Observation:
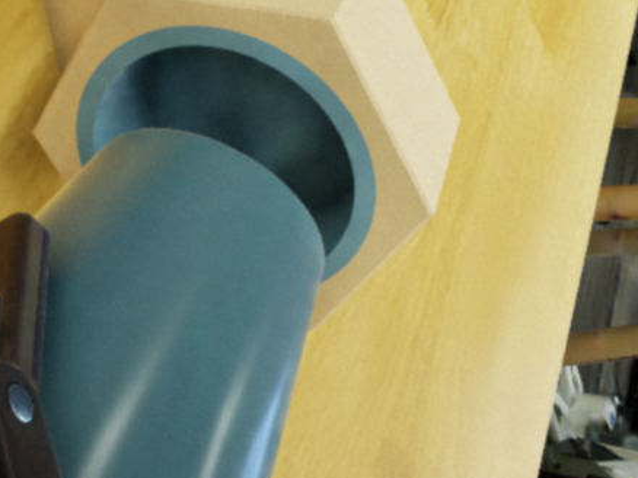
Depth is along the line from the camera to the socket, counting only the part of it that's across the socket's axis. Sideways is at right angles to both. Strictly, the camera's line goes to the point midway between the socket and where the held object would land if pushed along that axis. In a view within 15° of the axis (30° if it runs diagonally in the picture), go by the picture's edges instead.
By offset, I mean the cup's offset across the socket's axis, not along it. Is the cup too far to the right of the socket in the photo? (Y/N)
Y
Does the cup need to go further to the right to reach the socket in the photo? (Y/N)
N
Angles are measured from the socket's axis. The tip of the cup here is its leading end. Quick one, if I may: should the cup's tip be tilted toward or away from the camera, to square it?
Away
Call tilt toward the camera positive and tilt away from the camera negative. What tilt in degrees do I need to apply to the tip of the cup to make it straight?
-15°
